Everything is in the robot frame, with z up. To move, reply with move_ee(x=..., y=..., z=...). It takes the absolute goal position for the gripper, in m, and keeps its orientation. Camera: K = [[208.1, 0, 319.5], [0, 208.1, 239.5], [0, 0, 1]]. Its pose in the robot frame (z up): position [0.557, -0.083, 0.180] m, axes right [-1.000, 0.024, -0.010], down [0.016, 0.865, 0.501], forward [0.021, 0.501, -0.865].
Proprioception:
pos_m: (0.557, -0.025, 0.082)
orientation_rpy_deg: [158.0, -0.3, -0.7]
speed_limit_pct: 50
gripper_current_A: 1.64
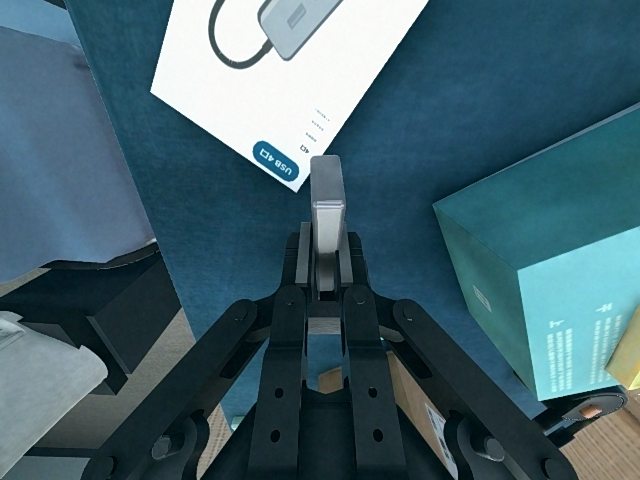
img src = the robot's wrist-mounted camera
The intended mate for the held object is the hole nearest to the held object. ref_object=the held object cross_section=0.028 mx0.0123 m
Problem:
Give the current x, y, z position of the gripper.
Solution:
(0.557, -0.025, 0.082)

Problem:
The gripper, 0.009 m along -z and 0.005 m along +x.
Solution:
move_ee(x=0.562, y=-0.025, z=0.073)

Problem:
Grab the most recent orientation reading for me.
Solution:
[158.0, -0.3, -0.7]
